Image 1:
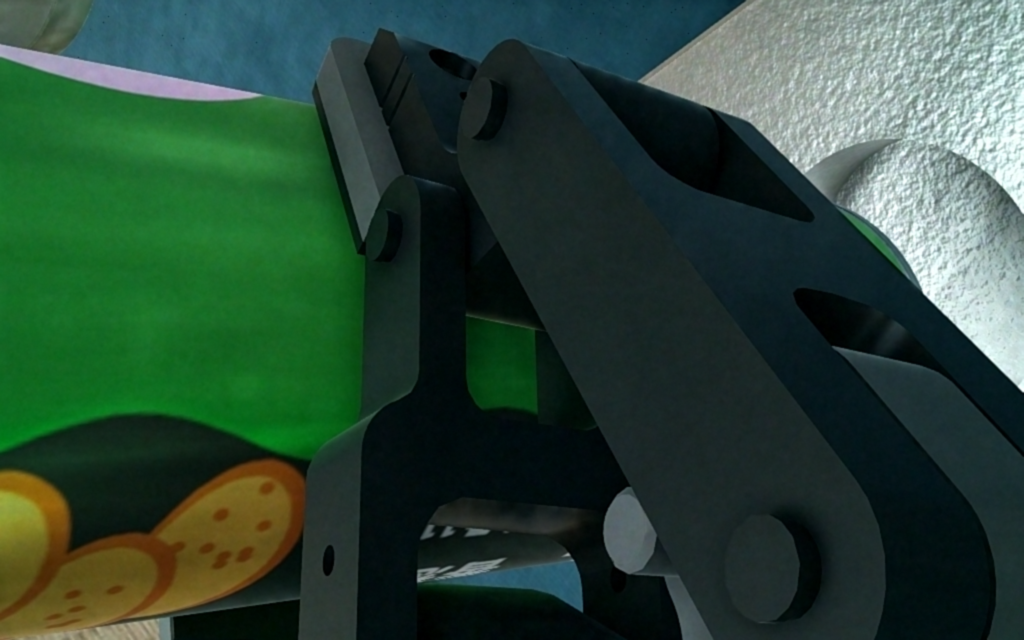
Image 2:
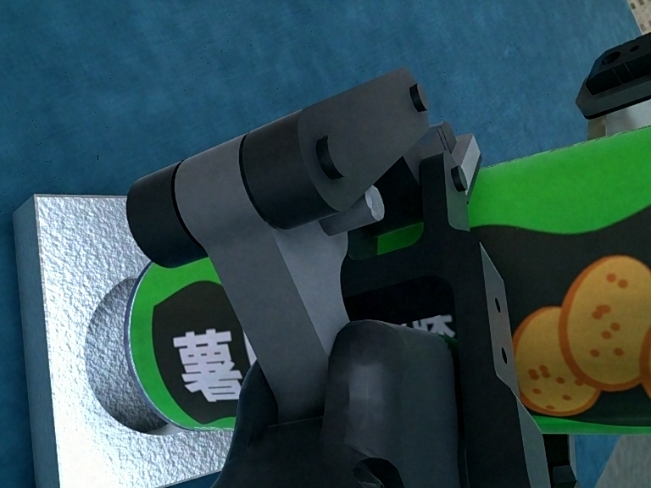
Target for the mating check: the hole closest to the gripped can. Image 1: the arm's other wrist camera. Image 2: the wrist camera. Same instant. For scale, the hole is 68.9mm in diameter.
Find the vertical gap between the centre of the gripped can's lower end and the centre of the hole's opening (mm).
44.6 mm
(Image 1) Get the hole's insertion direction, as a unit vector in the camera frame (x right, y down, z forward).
[0.72, -0.18, 0.67]
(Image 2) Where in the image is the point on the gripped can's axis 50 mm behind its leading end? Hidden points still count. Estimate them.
[311, 320]
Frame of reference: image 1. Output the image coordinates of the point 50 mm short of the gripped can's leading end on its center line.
[606, 358]
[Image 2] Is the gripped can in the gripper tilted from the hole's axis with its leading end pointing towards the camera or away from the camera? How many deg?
Towards, 13.2°
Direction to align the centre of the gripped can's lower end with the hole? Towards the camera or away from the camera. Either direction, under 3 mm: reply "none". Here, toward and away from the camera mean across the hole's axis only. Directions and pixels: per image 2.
Away
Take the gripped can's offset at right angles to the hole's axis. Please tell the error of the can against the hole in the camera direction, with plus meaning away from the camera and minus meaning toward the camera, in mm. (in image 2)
-6.5 mm
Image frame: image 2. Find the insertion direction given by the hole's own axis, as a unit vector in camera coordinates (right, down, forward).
[-0.62, 0.19, 0.76]
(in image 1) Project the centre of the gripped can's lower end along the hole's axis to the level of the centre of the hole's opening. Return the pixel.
[888, 322]
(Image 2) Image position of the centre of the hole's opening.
[167, 349]
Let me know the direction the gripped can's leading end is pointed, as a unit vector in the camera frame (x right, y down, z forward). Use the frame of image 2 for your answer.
[-0.79, 0.17, 0.59]
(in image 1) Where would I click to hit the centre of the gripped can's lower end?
[781, 362]
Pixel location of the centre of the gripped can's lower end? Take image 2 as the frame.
[203, 333]
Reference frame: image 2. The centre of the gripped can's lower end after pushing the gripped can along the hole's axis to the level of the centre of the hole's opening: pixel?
[151, 343]
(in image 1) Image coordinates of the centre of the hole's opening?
[890, 290]
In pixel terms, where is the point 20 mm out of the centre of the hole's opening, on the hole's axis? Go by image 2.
[189, 346]
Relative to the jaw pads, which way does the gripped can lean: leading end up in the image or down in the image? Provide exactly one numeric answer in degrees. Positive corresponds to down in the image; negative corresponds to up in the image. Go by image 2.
-1.0
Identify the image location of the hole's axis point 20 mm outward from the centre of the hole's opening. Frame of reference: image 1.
[845, 305]
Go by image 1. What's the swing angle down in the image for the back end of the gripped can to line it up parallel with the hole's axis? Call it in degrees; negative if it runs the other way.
+13.3
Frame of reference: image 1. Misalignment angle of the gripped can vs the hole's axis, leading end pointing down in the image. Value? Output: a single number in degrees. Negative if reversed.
+13.3
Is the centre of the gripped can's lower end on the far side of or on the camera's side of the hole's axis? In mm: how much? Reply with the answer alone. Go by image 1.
Far side, 3.3 mm
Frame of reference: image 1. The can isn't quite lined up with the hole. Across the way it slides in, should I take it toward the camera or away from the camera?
toward
